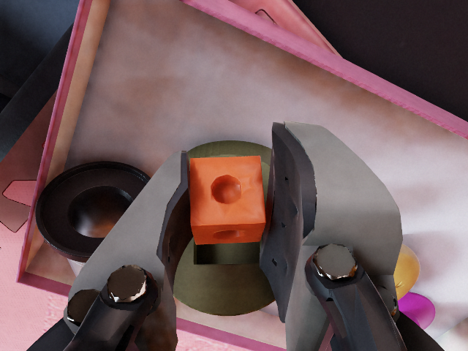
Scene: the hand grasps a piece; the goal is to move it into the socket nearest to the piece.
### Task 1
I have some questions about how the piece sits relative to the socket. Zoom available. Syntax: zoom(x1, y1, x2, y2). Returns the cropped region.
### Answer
zoom(170, 170, 300, 300)
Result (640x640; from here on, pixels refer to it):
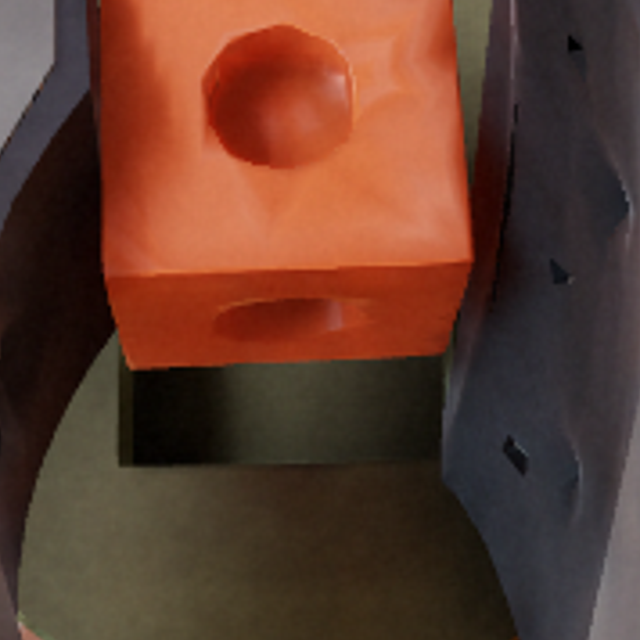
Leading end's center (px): (280, 211)
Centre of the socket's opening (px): (284, 294)
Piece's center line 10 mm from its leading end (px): (280, 157)
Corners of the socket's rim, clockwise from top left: (119, 137), (443, 129), (458, 459), (116, 468)
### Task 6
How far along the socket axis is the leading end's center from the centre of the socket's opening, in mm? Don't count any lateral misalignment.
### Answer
Hard to tell from nearly end-on: about 9 to 24 mm. A side view would settle it.
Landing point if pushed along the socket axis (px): (284, 261)
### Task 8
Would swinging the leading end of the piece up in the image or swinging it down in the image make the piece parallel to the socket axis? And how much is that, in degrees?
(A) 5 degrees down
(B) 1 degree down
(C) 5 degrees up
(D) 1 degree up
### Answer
C
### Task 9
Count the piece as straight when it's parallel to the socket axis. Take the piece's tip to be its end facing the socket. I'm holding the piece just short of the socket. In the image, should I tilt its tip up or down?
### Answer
Up
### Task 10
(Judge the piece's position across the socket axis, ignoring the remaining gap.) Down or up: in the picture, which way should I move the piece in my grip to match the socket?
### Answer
down
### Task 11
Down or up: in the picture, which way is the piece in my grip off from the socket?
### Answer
up
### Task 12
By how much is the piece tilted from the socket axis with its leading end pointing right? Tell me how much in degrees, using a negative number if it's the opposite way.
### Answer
-1
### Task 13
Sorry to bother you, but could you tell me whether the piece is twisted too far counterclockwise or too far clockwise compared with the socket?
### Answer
Counterclockwise
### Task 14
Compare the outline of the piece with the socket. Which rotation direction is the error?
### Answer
Counterclockwise
